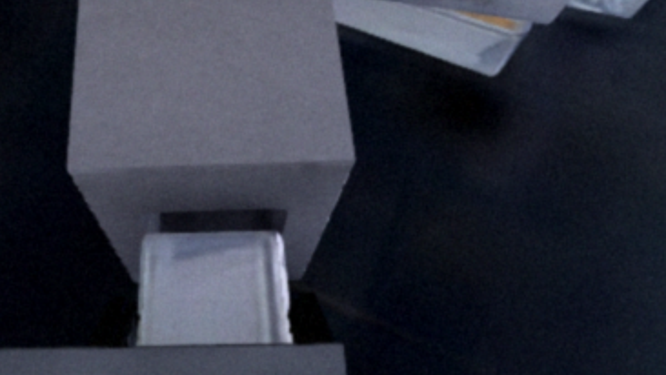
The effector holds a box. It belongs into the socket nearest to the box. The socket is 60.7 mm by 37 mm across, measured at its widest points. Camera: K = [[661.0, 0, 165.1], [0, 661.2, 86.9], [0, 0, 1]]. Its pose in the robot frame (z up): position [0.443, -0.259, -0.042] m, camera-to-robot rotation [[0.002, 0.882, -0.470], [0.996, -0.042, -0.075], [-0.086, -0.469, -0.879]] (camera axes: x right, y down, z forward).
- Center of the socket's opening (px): (215, 242)
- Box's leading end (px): (216, 275)
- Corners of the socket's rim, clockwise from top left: (138, 212), (289, 208), (273, 265), (160, 268)
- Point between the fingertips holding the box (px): (214, 352)
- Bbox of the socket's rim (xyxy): [138, 208, 289, 268]
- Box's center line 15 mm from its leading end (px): (217, 329)
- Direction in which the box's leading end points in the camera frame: [0.02, -0.75, 0.66]
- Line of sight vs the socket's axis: 75.2°
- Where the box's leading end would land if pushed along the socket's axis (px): (214, 240)
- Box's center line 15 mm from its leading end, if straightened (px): (218, 333)
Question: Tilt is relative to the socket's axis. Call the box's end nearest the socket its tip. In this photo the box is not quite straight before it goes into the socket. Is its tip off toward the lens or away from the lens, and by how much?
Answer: Away from the lens, 13.4°
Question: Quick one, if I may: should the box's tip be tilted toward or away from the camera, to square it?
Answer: Toward
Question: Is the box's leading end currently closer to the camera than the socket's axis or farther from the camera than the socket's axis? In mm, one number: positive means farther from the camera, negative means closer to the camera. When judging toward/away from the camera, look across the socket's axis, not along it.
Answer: -2
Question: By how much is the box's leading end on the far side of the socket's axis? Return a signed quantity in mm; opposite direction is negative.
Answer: -2
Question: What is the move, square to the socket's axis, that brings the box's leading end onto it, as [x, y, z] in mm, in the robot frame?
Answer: [0.0, 0.0, -2.2]
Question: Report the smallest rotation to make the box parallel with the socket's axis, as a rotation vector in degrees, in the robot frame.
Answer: [0, 13, 0]
